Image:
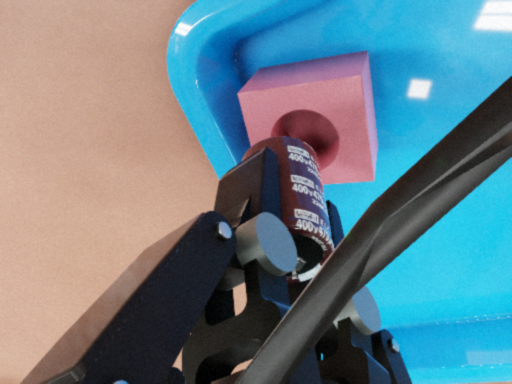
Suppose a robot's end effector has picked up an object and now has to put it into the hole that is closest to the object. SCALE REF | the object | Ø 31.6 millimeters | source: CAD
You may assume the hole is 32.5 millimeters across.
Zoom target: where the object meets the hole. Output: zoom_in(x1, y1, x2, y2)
zoom_in(210, 50, 430, 270)
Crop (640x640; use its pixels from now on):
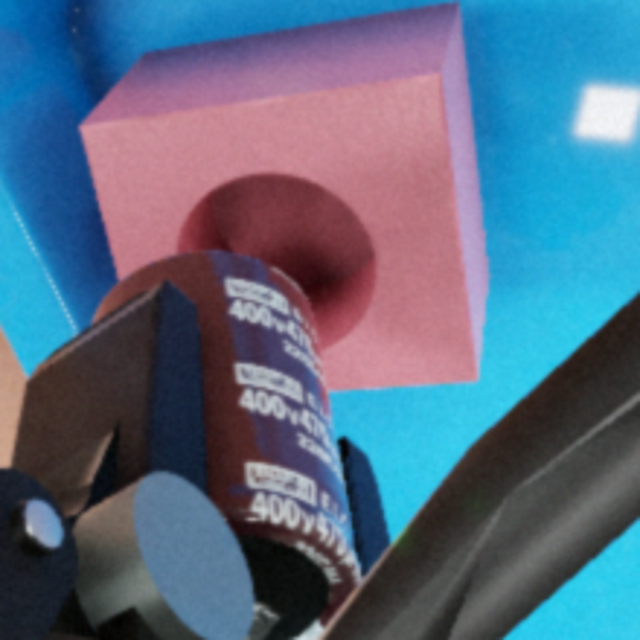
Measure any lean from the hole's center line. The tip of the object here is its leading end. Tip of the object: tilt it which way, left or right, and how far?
19° to the right
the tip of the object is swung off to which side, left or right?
left
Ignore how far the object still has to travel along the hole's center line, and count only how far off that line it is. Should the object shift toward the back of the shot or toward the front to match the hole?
Toward the back
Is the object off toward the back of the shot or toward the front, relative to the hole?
Toward the front
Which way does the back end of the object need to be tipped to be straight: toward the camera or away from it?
The back end needs to be tipped toward the camera.
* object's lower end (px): (202,336)
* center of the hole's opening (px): (274,269)
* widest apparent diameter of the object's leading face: 226 px
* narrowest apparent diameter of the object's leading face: 169 px
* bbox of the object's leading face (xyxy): [89, 247, 315, 416]
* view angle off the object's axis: 42°
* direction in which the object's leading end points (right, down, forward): [-0.02, -0.70, 0.71]
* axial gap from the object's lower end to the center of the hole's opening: 31.6 mm
